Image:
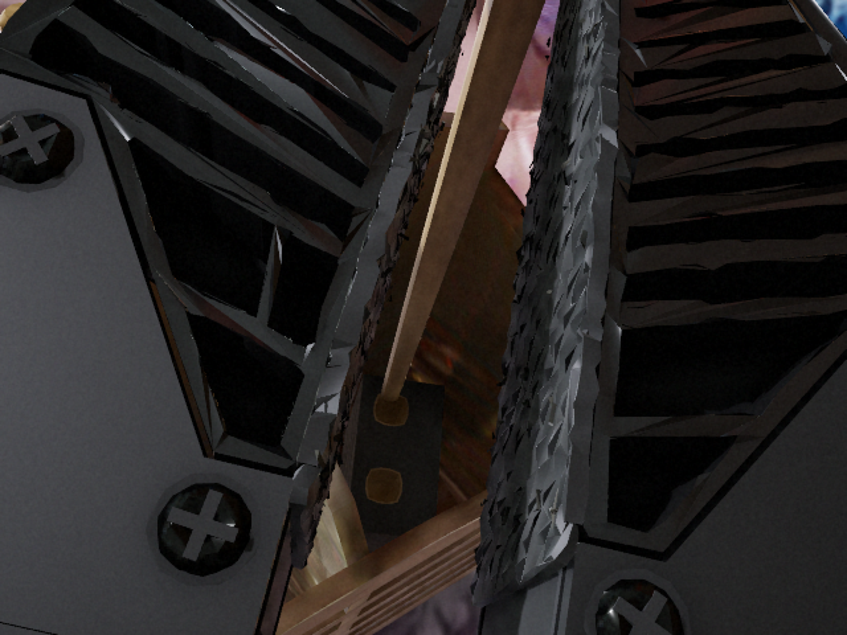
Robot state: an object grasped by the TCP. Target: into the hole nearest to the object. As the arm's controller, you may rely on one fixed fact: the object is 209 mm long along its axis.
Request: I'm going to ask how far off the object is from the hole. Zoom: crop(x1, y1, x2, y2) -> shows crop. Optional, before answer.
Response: crop(320, 330, 460, 470)
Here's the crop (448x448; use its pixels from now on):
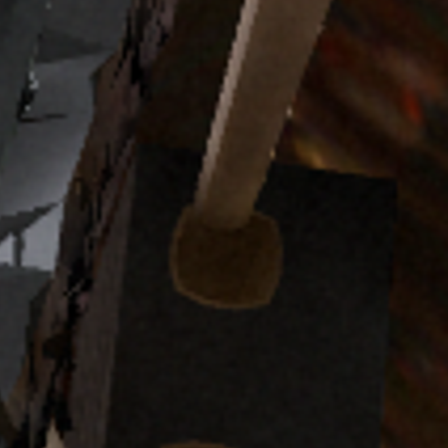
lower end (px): (223, 204)
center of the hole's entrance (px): (226, 255)
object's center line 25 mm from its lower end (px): (246, 130)
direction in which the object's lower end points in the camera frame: [-0.11, 0.32, 0.94]
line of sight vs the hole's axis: 24 degrees
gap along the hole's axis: 3.4 mm
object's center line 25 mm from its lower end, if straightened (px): (270, 84)
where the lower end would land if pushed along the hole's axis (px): (217, 218)
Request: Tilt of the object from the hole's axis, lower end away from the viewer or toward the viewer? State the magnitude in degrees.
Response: away, 10 degrees
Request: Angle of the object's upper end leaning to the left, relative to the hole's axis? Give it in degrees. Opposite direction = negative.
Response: 1
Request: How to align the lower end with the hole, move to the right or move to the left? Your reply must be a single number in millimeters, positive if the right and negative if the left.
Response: 2.0
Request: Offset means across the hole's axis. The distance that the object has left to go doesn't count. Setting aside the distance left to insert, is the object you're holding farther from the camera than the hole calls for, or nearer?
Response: Farther
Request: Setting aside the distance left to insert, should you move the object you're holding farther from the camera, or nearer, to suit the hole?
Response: Nearer
